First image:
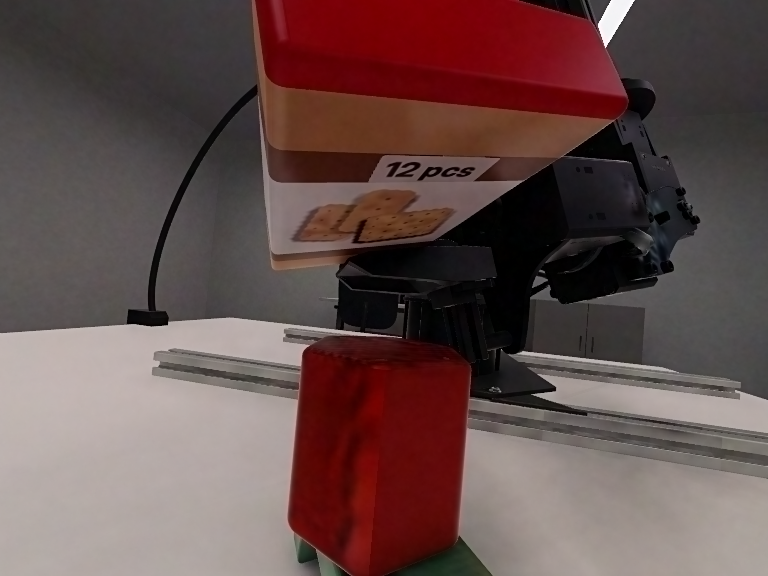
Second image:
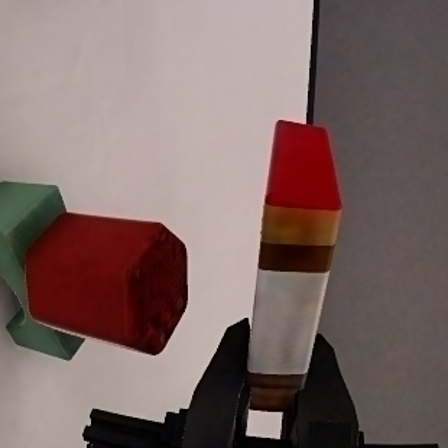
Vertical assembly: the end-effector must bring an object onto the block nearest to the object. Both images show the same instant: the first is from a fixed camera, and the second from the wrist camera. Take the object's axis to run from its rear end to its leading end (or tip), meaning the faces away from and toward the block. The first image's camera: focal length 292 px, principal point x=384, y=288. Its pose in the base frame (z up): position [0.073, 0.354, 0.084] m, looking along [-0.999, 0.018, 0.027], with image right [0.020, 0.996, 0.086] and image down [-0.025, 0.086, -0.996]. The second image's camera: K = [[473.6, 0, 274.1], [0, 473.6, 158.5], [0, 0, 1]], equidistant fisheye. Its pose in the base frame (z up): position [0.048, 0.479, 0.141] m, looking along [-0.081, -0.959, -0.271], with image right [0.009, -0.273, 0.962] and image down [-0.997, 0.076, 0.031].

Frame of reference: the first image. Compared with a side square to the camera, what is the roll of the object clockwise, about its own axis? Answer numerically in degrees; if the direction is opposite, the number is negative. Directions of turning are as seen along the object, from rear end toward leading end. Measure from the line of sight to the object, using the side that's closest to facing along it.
-24.4

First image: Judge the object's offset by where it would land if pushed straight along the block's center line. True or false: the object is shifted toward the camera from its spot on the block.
True

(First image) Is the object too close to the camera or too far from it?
Too close

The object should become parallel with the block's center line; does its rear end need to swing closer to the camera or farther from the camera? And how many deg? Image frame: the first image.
closer, 5.8 deg

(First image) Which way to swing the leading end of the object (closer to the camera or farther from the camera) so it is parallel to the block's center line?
farther

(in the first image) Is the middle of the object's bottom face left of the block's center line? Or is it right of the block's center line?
left

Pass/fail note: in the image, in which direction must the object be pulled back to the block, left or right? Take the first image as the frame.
Right

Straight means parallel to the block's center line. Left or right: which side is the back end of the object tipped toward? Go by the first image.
Left

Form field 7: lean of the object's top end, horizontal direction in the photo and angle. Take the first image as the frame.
Left, 15.4°

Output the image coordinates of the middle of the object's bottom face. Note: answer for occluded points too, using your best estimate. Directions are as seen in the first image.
x=385, y=223

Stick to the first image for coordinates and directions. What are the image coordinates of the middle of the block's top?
x=386, y=346

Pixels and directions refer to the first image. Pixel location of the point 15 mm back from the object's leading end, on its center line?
x=373, y=163

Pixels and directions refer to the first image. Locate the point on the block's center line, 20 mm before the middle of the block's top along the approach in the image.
x=392, y=270

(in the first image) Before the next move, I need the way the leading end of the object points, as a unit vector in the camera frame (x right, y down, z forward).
[0.18, 0.98, -0.12]

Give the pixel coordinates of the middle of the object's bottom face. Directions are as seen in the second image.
x=257, y=267

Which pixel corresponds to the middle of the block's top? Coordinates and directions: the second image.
x=162, y=290

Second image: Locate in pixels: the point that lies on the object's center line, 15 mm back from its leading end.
x=308, y=273

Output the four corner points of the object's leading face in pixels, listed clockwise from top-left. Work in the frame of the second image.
x=274, y=115, x=254, y=305, x=241, y=412, x=263, y=197

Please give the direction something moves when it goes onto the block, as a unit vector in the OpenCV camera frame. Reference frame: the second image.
[-0.96, -0.03, 0.27]

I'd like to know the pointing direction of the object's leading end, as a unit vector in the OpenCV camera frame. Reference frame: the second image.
[-0.99, -0.11, 0.00]

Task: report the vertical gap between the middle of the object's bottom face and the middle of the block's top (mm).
30.0 mm

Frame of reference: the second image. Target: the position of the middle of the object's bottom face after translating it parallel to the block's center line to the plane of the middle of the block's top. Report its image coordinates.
x=165, y=257

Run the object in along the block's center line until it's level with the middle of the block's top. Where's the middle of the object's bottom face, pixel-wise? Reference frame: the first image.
x=374, y=353
